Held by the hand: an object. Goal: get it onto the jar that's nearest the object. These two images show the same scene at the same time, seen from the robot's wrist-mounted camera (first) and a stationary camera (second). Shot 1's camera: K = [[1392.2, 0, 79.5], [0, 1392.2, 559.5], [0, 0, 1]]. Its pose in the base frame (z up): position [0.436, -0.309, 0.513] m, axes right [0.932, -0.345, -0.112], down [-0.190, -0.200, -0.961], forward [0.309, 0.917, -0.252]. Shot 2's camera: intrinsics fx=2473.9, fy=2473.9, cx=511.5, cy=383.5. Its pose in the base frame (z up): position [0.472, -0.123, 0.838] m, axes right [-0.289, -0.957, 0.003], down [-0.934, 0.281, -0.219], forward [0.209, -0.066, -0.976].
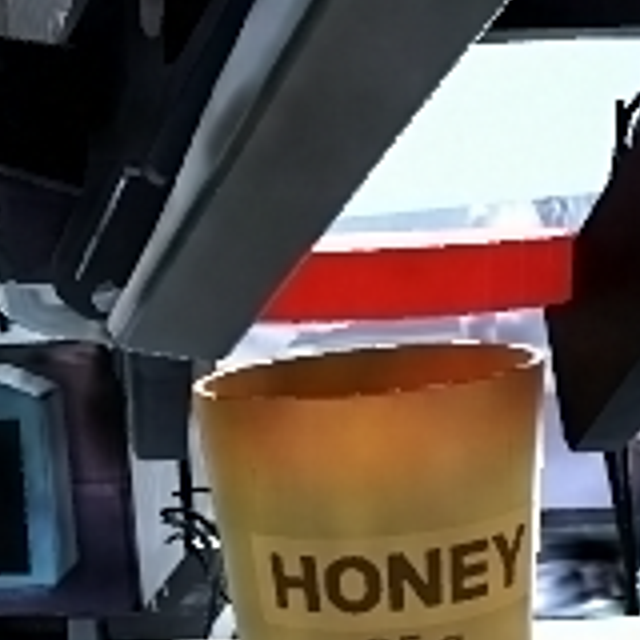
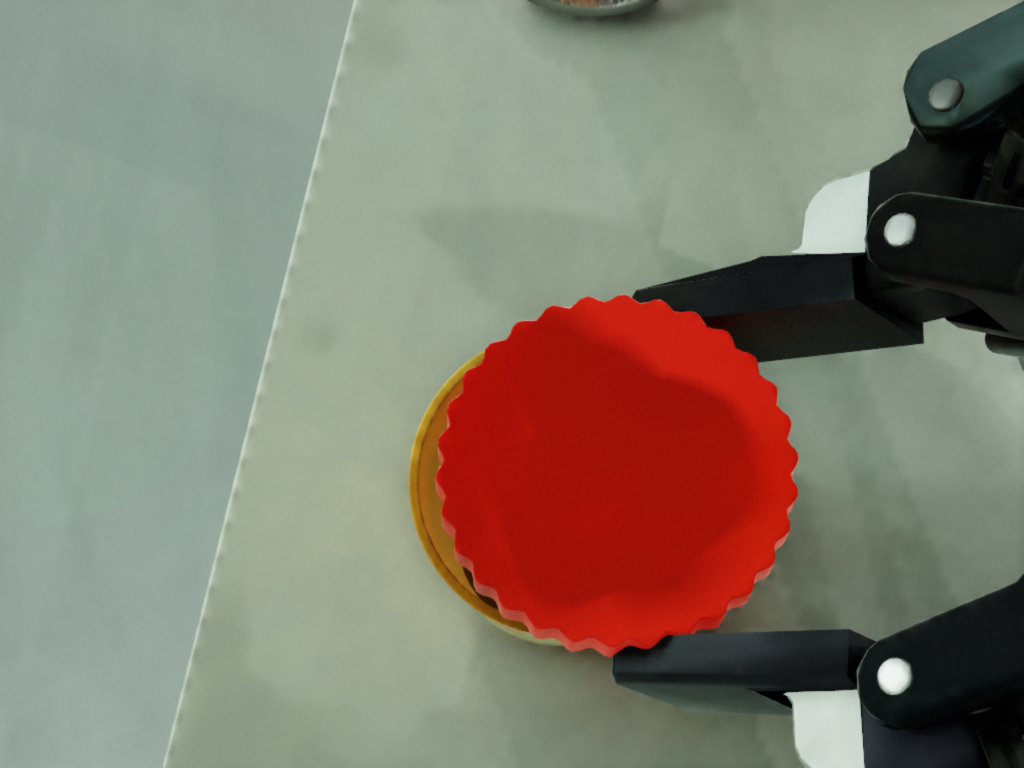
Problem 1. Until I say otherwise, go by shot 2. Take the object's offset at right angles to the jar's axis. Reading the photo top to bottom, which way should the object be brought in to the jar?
Toward the top

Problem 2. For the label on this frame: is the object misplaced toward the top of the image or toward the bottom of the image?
Bottom

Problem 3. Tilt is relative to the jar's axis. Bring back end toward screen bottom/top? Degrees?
Toward screen bottom, 3°

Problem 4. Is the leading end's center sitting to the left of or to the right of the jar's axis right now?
Right

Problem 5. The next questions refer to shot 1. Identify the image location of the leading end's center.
(360, 303)

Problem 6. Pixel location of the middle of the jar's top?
(363, 367)

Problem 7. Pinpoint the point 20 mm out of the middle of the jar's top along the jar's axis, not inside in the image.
(353, 209)

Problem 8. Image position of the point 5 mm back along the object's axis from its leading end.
(360, 262)

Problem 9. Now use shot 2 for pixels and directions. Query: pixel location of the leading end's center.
(615, 480)

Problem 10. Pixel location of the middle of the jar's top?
(564, 480)

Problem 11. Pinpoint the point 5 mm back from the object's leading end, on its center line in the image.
(616, 471)

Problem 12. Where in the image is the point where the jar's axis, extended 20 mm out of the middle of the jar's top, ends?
(568, 453)

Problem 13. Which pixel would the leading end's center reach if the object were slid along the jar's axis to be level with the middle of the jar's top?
(612, 491)

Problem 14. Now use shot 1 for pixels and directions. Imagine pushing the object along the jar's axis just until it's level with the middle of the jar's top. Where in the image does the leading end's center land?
(364, 374)
